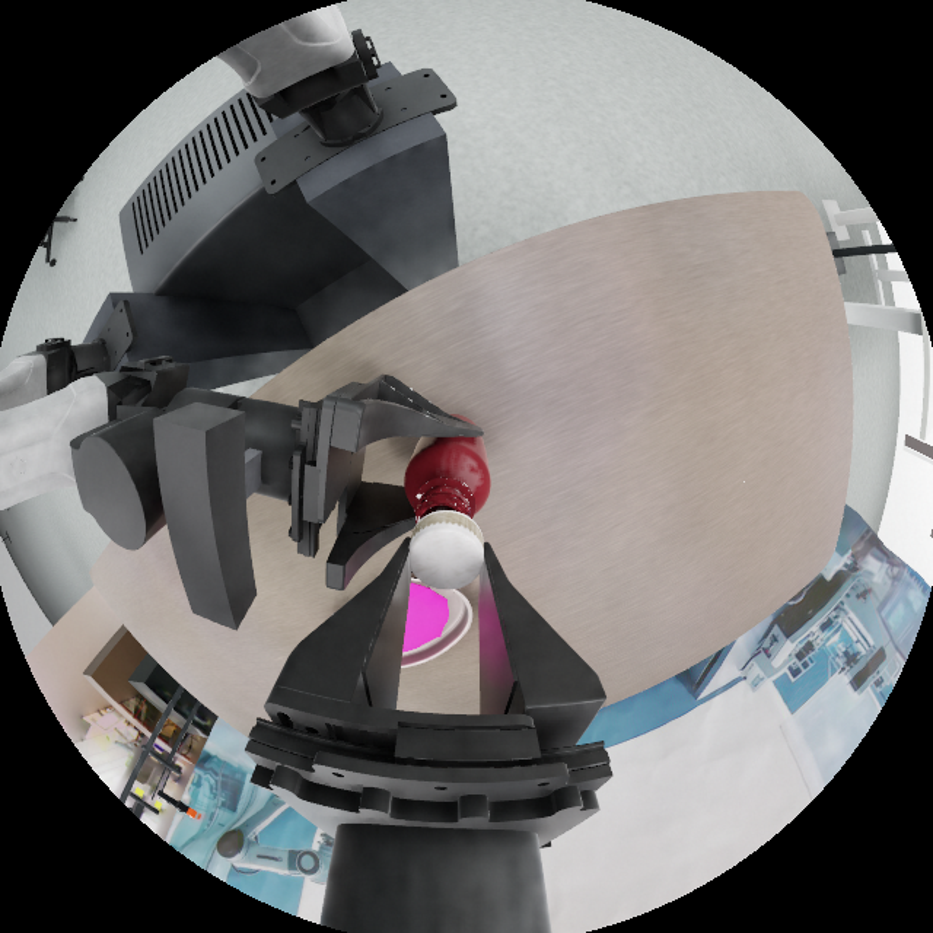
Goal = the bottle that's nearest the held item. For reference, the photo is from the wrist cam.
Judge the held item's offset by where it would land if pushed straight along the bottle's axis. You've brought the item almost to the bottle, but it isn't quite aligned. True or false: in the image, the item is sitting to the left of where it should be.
False
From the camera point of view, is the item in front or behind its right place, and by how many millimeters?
In front, 4 mm
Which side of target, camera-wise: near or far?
Near.
